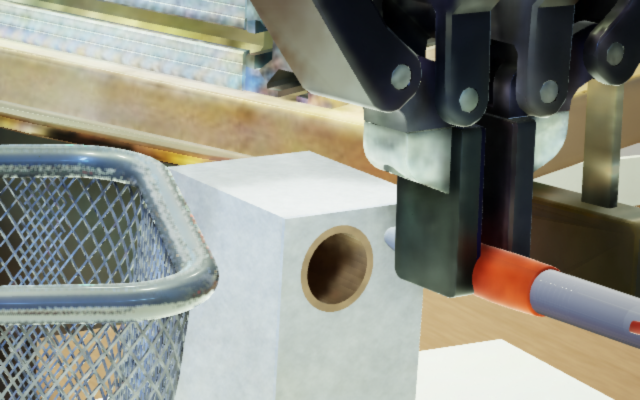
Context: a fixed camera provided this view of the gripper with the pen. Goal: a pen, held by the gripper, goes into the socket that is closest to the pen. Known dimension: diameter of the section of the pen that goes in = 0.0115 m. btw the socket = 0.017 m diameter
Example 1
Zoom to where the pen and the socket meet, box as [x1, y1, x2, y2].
[250, 100, 500, 350]
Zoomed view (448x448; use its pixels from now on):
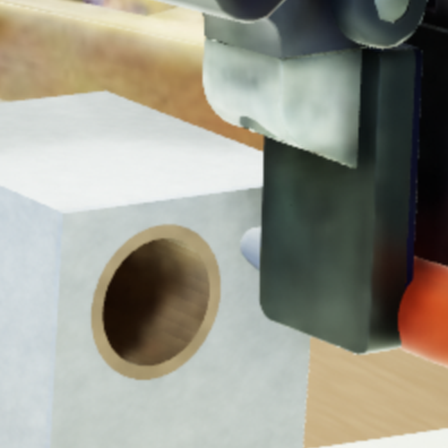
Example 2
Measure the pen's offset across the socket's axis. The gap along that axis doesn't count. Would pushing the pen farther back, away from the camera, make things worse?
Yes
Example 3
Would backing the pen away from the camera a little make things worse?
Yes
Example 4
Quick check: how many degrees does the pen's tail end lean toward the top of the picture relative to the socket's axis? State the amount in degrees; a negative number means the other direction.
2.1
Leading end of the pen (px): (251, 243)
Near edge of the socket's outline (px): (109, 282)
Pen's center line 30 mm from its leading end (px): (400, 296)
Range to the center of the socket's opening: 52.6 cm
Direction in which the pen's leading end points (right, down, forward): [-0.58, -0.20, 0.79]
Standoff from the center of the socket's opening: 5.0 mm
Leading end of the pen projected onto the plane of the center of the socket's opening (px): (227, 233)
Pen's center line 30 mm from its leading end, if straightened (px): (399, 305)
